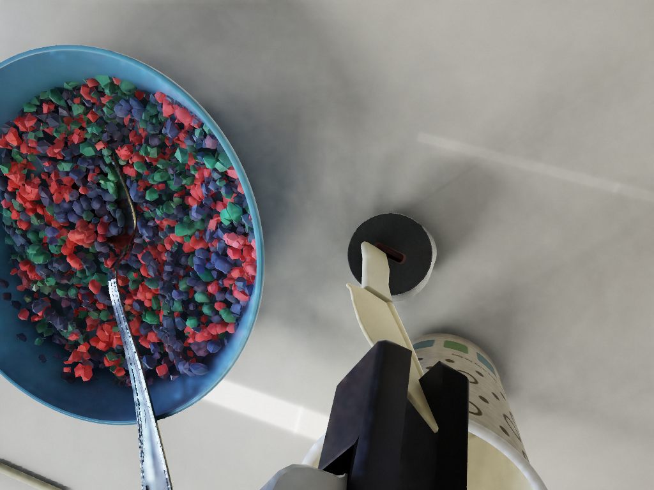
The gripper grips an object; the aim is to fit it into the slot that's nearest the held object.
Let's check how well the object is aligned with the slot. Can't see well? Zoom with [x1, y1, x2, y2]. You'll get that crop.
[330, 190, 430, 290]
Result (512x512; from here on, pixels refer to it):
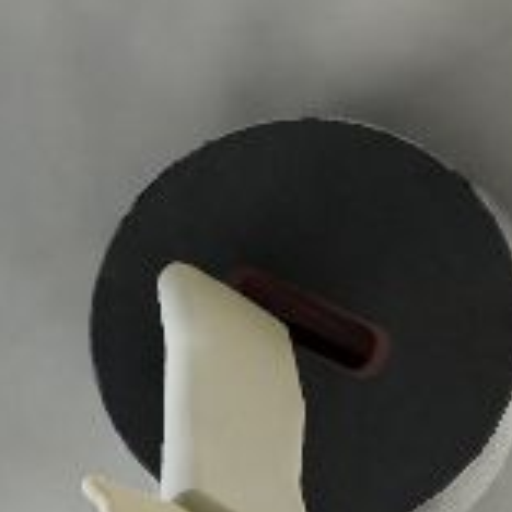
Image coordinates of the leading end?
(221, 303)
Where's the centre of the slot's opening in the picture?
(303, 321)
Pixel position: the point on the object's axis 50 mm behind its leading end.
(261, 448)
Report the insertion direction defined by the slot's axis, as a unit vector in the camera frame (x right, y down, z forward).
[0.18, 0.23, 0.96]
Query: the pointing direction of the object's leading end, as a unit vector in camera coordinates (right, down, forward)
[0.03, -0.18, 0.98]
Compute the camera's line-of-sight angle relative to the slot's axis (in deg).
13°
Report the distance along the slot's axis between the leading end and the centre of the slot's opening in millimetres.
Can't tell exactly from nearly end-on: roughly 0 to 11 mm. A look from the side would help.
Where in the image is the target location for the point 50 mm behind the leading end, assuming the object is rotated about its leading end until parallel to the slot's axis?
(145, 134)
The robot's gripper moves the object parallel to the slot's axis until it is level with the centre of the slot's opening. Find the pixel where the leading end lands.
(223, 307)
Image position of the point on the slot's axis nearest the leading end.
(302, 317)
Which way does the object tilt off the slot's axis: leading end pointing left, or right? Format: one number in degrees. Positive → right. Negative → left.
-8
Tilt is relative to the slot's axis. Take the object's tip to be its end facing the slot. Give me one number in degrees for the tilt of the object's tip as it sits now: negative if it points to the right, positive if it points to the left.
+8°
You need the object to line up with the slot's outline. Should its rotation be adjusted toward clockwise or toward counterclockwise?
It should be adjusted toward counterclockwise.
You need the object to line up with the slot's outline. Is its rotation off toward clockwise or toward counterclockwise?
It's off toward clockwise.
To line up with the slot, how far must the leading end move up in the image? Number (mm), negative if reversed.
-1.5
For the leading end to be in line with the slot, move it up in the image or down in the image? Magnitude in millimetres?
Down, 1.5 mm
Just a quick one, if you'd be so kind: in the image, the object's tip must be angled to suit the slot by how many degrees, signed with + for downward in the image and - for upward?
+24°
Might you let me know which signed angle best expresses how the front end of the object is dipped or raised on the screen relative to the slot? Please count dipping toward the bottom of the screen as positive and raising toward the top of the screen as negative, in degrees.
-24°
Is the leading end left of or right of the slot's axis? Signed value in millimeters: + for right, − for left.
-6.6
